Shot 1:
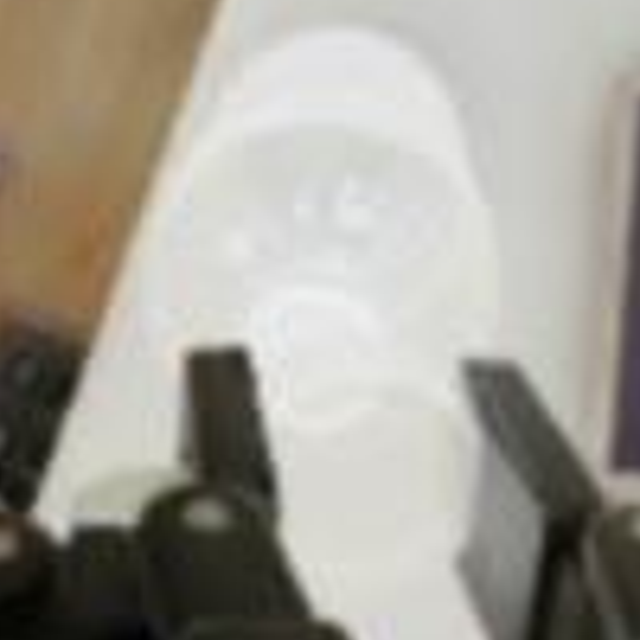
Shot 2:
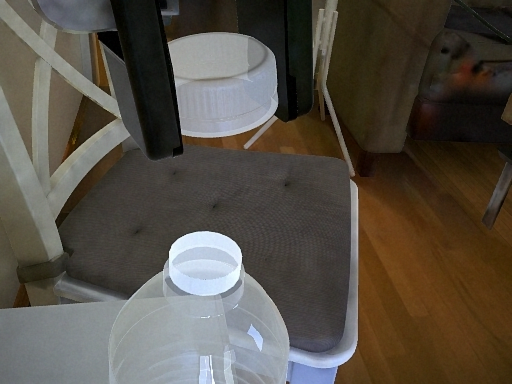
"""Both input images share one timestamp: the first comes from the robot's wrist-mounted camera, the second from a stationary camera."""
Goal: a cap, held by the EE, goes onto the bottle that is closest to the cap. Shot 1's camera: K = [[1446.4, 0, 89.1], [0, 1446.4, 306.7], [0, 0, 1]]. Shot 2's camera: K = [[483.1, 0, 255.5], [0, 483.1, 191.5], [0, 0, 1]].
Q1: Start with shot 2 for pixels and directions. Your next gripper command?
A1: Tilt the cap's tail end 8.1 deg right and 5.4 deg away from the camera, pivoting on its leading end. Shift the cap 10.4 mm away from the camera. Then slide it straight on.
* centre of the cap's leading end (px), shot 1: (345, 451)
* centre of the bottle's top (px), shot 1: (312, 367)
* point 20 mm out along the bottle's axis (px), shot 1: (308, 415)
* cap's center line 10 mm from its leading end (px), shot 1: (360, 486)
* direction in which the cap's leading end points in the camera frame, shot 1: [0.01, -0.29, 0.96]
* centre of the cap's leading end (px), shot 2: (215, 103)
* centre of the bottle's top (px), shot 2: (205, 253)
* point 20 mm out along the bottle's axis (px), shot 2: (209, 199)
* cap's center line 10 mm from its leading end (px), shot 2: (211, 61)
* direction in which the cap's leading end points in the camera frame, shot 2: [0.03, 0.77, 0.64]
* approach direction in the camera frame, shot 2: [-0.11, 0.83, 0.55]
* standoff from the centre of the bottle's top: 53.2 mm
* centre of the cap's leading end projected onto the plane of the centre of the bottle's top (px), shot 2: (204, 278)
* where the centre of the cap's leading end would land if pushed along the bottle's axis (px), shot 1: (348, 311)
